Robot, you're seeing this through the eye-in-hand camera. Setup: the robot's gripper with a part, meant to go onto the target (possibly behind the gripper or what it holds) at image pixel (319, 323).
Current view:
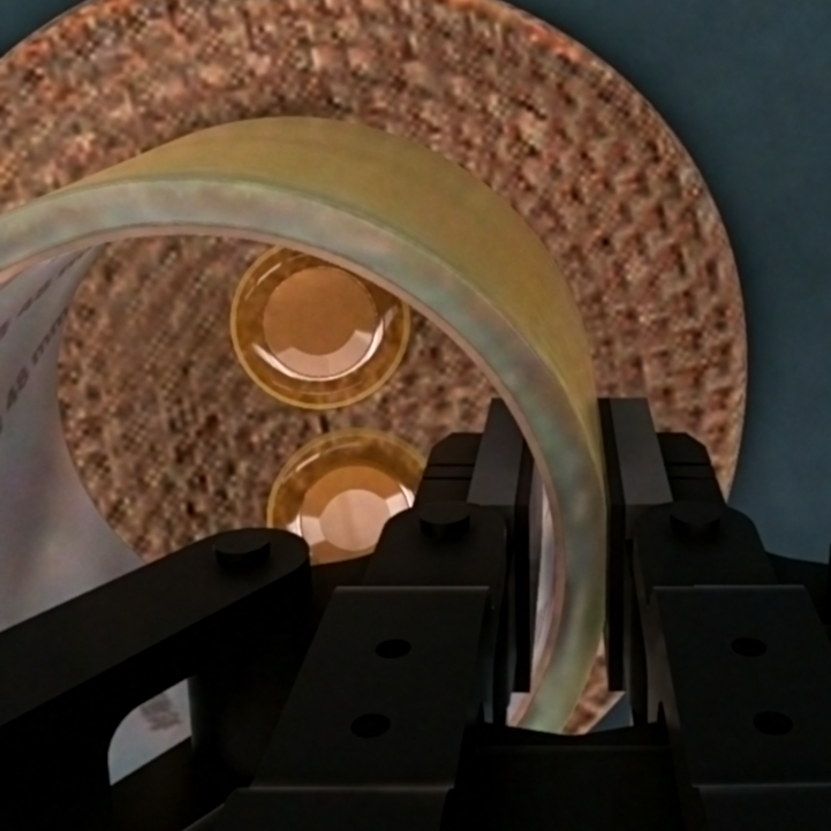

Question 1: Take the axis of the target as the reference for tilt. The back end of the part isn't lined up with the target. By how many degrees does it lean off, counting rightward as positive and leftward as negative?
-7°
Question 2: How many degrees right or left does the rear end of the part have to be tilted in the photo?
7° right.
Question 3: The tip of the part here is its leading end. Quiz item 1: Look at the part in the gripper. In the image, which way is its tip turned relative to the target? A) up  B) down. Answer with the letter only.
A
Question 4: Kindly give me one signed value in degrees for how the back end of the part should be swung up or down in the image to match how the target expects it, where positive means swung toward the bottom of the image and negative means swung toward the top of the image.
-12°
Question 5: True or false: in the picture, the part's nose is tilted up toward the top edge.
True
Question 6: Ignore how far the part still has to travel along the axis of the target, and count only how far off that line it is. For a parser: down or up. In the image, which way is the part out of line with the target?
down
